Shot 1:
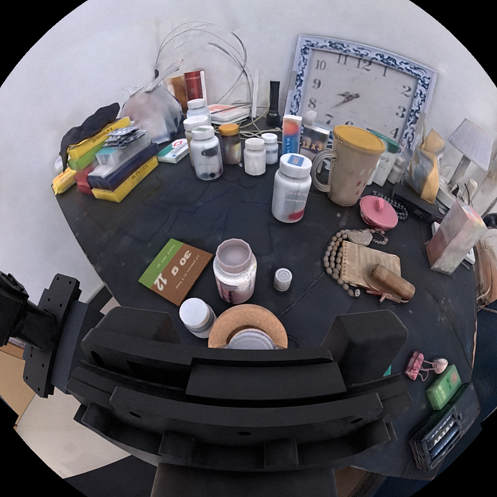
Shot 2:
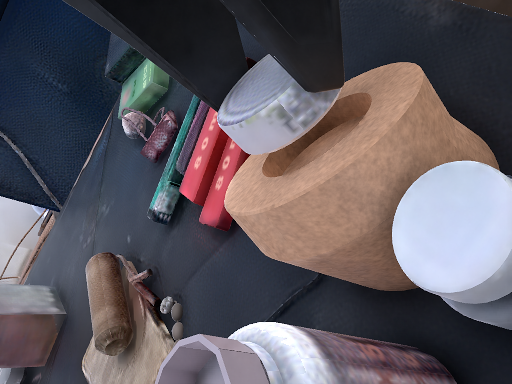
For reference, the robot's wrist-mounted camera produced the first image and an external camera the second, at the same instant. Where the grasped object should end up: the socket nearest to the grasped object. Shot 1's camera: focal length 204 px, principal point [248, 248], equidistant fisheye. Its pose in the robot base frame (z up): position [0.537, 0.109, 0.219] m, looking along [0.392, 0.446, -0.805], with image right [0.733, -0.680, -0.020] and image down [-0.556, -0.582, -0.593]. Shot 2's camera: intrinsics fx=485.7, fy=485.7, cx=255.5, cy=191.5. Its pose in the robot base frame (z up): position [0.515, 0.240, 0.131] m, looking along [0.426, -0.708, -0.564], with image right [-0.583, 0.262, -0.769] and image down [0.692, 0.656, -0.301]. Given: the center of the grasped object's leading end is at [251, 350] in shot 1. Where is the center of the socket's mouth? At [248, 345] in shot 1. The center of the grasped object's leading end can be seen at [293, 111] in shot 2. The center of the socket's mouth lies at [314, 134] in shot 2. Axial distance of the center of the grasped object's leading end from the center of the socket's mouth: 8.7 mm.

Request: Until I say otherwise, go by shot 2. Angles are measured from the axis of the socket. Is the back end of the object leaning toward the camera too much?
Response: Yes
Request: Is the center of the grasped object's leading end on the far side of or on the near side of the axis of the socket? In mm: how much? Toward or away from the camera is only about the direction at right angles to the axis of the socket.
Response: far side, 2 mm
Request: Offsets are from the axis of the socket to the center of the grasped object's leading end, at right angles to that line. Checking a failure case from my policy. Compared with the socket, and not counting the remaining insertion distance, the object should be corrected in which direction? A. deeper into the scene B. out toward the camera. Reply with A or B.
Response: B
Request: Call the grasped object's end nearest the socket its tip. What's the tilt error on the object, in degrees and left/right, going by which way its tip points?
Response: 2.9° right
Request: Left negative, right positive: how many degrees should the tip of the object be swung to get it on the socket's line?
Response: -2.9°
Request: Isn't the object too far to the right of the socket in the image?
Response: No
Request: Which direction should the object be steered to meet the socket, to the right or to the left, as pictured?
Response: It should be steered to the right.
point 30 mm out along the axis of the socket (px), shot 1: [250, 360]
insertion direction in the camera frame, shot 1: [-0.06, 0.10, 0.99]
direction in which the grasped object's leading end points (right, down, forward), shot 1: [0.03, 0.24, 0.97]
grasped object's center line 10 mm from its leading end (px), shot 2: [272, 86]
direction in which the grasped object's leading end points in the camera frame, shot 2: [0.62, 0.64, 0.44]
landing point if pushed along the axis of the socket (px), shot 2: [310, 134]
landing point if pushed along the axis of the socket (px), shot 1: [250, 346]
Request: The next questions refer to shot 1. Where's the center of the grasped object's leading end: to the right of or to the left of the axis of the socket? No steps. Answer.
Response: right
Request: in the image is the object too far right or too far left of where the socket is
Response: too far right
